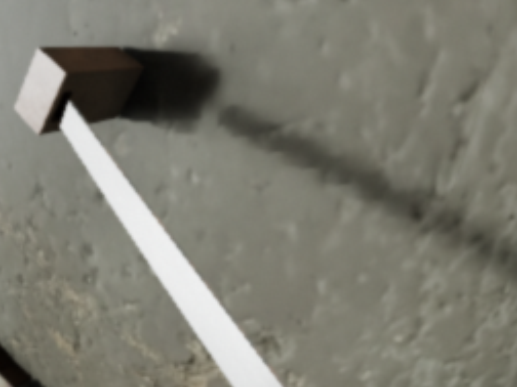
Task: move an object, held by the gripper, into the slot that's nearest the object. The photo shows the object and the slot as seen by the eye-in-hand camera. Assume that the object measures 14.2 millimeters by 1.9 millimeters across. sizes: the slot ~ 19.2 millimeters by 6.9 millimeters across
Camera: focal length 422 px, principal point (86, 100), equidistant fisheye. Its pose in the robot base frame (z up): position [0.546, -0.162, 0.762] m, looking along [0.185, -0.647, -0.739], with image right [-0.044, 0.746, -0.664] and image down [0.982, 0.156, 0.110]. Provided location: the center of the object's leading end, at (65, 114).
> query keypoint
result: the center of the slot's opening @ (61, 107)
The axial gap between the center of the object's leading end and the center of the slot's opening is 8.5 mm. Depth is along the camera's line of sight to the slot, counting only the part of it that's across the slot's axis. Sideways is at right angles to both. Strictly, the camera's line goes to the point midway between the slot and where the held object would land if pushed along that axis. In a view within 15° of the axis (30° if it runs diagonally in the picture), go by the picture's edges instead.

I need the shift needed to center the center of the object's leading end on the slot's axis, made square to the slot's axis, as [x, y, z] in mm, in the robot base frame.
[2.7, -1.4, -5.9]
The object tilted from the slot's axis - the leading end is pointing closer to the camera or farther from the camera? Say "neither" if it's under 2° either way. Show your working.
If it were straight, the object would be seen about 60° from end-on
It's seen about 37° from end-on
Its rear end leans 60 - 37 = 23° closer to the camera, so its leading end points farther from the camera
So: farther
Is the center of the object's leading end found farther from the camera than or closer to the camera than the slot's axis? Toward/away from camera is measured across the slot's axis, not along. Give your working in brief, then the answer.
Leading end at (65, 114), slot at (61, 107)
Gap along the axis ≈ 8.5 mm
Pushed straight in, it lands at (55, 103)
Its miss has a component of 7.0 px closer to the camera
Scale that way ≈ 1.06 px/mm
Offset = 7.0 / 1.06 = 6.6 mm
So: closer
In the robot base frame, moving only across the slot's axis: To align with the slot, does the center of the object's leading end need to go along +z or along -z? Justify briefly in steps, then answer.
Move down in the image ≈ -1.0 mm, along [0.72, -0.37, 0.58]
Move farther from the camera ≈ 6.6 mm, along [0.52, -0.27, -0.81]
z: -1.0 × 0.58 + 6.6 × -0.81 = -5.9 mm
So: -z
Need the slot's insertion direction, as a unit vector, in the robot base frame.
[-0.46, -0.89, 0.00]
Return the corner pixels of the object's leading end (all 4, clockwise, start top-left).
(68, 100), (72, 101), (63, 127), (59, 126)
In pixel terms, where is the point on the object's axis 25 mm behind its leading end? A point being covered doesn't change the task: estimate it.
(85, 142)
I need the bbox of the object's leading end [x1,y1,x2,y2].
[59, 100, 72, 127]
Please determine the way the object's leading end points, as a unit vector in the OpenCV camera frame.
[-0.38, -0.47, 0.80]
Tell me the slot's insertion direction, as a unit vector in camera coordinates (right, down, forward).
[-0.64, -0.59, 0.49]
